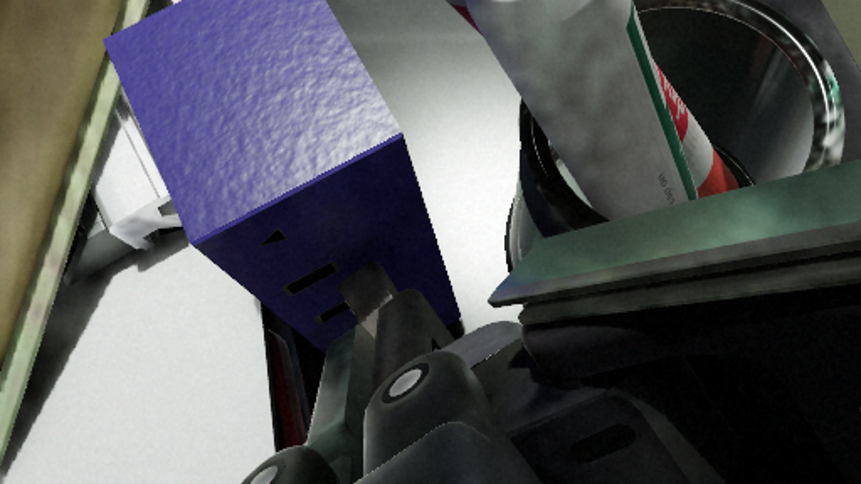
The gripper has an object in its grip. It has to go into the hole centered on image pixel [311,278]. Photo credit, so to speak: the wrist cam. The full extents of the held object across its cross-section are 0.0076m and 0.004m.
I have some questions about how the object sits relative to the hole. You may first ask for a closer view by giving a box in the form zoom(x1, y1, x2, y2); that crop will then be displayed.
zoom(250, 170, 440, 360)
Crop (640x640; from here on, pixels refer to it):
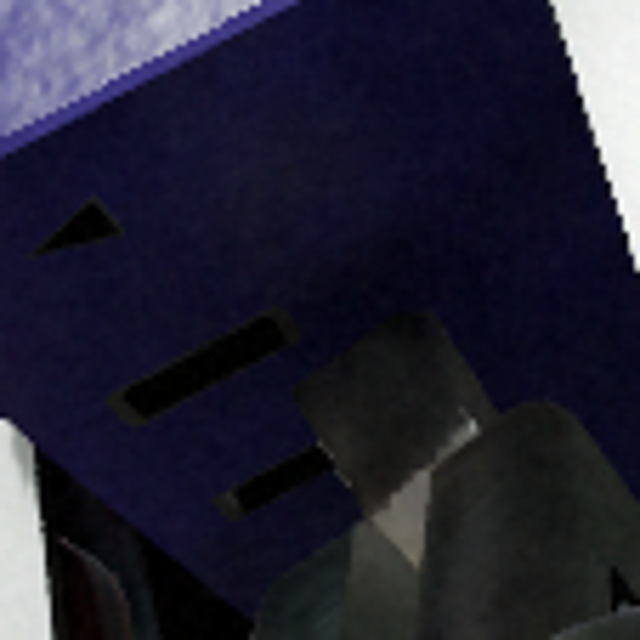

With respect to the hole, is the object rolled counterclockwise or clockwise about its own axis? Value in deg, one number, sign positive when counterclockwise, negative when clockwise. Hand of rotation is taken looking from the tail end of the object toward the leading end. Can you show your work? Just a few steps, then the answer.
Across its leading end, its midline runs from [302, 389] to [417, 304]
Matched to the hole, that would run from [294, 388] to [424, 307]
So it's rolled about 20° counterclockwise
=> 20

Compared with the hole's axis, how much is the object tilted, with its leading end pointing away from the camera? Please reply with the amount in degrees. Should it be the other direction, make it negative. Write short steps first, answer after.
If it were straight, the object would be seen about 69° from end-on
It's seen about 77° from end-on
Its tail end leans 77 - 69 = 8° away from the camera, so its leading end points toward the camera
=> -8

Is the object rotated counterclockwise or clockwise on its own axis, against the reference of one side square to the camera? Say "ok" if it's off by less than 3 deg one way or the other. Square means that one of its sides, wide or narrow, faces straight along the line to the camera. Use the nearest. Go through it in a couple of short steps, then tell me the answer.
Across its leading end, its midline runs from [302, 389] to [417, 304]
Square to the camera, that would run from [294, 387] to [424, 307]
So it's rolled about 21° counterclockwise
=> counterclockwise

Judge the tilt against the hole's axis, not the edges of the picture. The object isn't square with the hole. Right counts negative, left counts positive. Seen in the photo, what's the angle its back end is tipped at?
-5°

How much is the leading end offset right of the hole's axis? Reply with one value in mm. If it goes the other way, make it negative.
7.2

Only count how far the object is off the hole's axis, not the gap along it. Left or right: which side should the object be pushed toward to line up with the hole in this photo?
left
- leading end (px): [359, 347]
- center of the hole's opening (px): [205, 367]
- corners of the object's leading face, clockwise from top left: [284, 391], [401, 304], [433, 304], [319, 388]

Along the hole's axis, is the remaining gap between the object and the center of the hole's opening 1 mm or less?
no
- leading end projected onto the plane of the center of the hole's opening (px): [331, 293]
